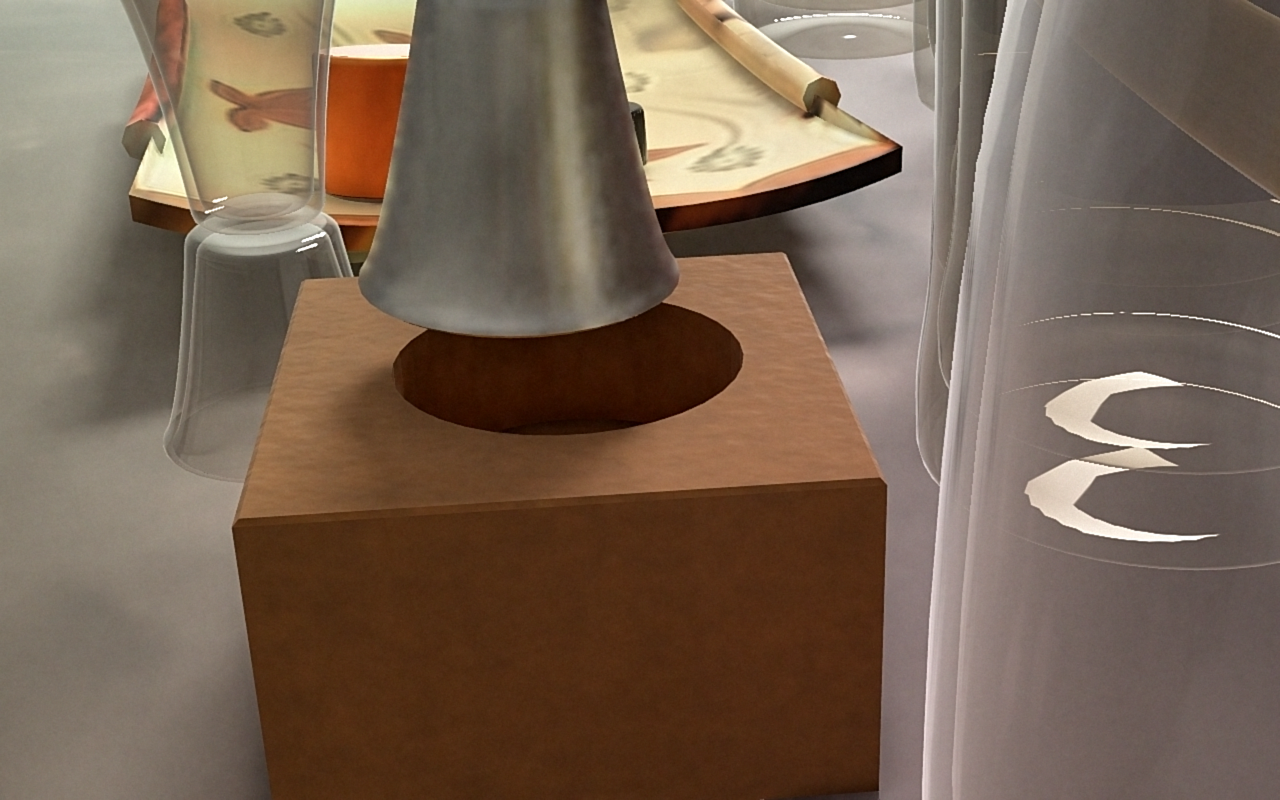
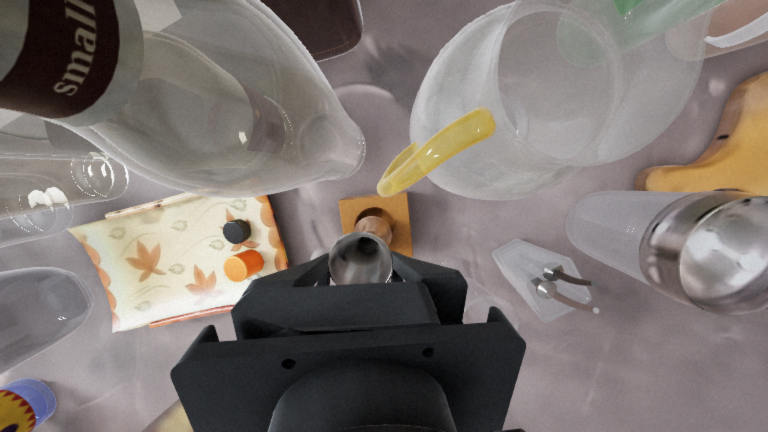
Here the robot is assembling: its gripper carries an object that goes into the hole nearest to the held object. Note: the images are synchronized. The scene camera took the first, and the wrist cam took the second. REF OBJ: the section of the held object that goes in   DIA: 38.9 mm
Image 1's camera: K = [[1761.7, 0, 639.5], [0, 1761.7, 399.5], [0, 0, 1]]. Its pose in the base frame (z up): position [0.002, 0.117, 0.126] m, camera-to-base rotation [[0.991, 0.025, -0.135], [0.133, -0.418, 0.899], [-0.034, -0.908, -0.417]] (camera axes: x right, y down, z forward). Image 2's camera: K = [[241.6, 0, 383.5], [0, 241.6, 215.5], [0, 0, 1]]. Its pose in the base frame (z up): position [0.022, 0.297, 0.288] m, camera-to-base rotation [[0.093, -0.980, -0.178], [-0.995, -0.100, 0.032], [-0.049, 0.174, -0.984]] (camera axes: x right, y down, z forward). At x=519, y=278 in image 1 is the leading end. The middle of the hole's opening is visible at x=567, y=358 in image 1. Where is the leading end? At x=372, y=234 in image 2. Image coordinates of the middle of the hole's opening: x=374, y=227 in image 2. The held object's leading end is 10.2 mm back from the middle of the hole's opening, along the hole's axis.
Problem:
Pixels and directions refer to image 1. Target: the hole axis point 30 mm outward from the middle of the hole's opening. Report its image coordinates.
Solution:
x=554, y=122
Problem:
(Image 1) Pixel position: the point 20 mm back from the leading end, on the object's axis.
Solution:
x=515, y=119
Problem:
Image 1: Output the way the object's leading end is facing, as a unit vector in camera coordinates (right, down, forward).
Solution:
[0.00, 0.91, 0.42]
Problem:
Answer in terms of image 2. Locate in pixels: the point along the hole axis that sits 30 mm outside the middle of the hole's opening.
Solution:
x=371, y=234
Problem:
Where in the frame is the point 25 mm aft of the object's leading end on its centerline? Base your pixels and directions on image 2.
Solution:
x=370, y=240
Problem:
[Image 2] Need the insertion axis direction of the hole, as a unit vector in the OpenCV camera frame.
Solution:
[0.05, -0.17, 0.98]
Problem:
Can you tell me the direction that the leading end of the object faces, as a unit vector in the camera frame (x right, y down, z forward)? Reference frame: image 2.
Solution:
[0.04, -0.14, 0.99]
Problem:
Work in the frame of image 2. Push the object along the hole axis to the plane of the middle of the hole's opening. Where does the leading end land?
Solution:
x=373, y=232
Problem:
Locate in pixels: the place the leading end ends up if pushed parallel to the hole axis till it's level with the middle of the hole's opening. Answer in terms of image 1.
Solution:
x=525, y=355
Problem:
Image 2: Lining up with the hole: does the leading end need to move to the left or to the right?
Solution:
right
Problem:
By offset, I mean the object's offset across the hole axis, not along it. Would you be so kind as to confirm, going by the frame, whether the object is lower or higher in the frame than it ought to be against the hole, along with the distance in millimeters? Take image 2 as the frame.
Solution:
Lower, 5 mm
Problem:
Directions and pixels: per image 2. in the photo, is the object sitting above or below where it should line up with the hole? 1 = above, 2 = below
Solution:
2
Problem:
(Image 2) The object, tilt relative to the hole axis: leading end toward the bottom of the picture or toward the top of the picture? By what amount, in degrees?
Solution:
2 degrees down
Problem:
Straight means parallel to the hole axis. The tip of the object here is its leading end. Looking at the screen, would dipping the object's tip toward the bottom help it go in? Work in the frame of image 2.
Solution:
No
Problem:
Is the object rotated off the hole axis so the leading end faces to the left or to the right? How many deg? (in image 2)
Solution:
0 degrees
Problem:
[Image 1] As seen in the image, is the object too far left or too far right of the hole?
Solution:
Too far left
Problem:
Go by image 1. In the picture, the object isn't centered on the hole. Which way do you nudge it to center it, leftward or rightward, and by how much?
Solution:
Rightward, 5 mm
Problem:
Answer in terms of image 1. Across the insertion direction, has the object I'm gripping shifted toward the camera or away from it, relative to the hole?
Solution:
It has shifted away from the camera.
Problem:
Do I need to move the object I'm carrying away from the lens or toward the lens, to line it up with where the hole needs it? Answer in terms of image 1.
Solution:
I need to move it toward the lens.
